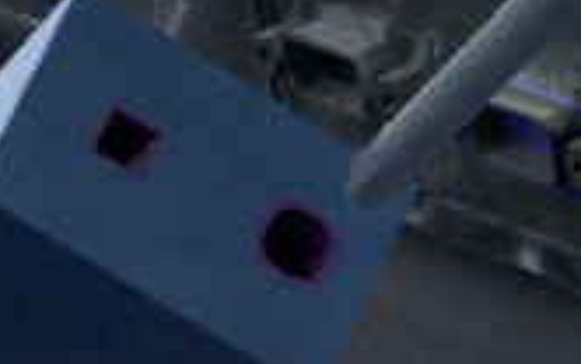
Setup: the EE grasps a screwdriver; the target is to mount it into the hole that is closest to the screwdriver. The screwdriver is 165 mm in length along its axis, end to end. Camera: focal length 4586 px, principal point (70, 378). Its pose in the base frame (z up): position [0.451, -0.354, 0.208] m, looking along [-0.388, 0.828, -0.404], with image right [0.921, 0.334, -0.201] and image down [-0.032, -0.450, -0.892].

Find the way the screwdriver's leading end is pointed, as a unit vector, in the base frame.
[-0.63, 0.51, -0.59]
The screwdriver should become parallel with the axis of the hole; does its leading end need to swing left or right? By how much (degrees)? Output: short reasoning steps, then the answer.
Leading end at (354, 198)
30 mm back along its center line: (495, 54)
If it were straight, that would be at (506, 68)
The difference has a component of 10.5 px left
At about 12.67 px/mm, that's 10.5 / 12.67 = 0.8 mm
Its rear end leans asin(0.8 / 30) = 2° that way, so its leading end points right
=> 2° left
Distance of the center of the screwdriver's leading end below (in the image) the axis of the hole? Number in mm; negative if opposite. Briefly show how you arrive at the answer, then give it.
Leading end at (354, 198), hole at (297, 243)
Gap along the axis ≈ 10.7 mm
Pushed straight in, it lands at (305, 239)
Its miss has a component of 4.7 px up in the image
Scale that way ≈ 11.66 px/mm
Offset = 4.7 / 11.66 = 0.4 mm
=> -0.4
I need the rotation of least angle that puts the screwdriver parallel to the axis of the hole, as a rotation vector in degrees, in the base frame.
[1, 2, 0]
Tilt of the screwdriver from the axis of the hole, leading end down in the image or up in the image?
down
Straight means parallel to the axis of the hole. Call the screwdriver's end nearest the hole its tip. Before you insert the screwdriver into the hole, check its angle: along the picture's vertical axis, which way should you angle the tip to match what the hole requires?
Up
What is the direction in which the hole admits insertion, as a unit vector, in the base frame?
[-0.65, 0.52, -0.55]
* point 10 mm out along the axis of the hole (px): (343, 204)
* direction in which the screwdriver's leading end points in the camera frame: [-0.29, 0.32, 0.90]
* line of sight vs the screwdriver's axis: 29°
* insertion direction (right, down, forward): [-0.32, 0.28, 0.91]
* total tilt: 2°
